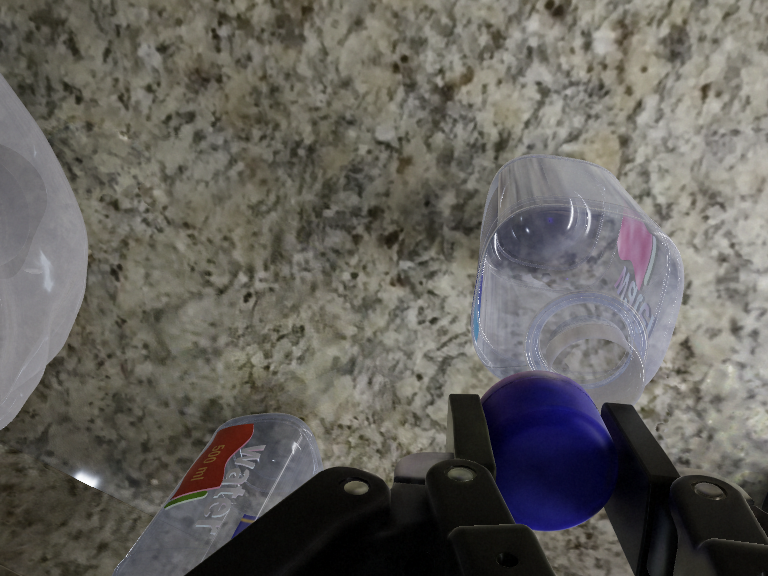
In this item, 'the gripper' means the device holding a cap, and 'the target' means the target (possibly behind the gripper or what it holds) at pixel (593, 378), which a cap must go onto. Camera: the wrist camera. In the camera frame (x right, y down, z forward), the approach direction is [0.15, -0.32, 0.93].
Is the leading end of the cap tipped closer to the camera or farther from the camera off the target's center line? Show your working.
If it were straight, the cap would be seen about 30° from end-on
It's seen about 28° from end-on
Its tail end leans 30 - 28 = 2° closer to the camera, so its leading end points farther from the camera
Answer: farther
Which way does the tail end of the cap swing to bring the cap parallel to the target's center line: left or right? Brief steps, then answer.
Leading end at (534, 429)
20 mm back along its center line: (548, 472)
If it were straight, that would be at (539, 477)
The difference has a component of 9.9 px right
At about 4.74 px/mm, that's 9.9 / 4.74 = 2.1 mm
Its tail end leans asin(2.1 / 20) = 6° that way, so its leading end points left
Answer: left
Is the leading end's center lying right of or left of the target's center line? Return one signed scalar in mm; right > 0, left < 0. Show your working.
Leading end at (534, 429), target at (593, 378)
Gap along the axis ≈ 12.3 mm
Pushed straight on, it lands at (532, 404)
Its miss has a component of 65.7 px left
Scale that way ≈ 4.02 px/mm
Offset = 65.7 / 4.02 = 16.3 mm
Answer: -16.3
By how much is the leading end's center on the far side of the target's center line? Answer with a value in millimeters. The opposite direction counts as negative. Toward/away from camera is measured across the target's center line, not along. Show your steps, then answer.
Leading end at (534, 429), target at (593, 378)
Gap along the axis ≈ 12.3 mm
Pushed straight on, it lands at (532, 404)
Its miss has a component of 16.9 px farther from the camera
Scale that way ≈ 3.53 px/mm
Offset = 16.9 / 3.53 = 4.8 mm
Answer: 4.8
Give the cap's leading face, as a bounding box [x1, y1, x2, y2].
[470, 369, 599, 485]
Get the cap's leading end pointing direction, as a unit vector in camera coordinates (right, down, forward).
[0.06, -0.26, 0.96]
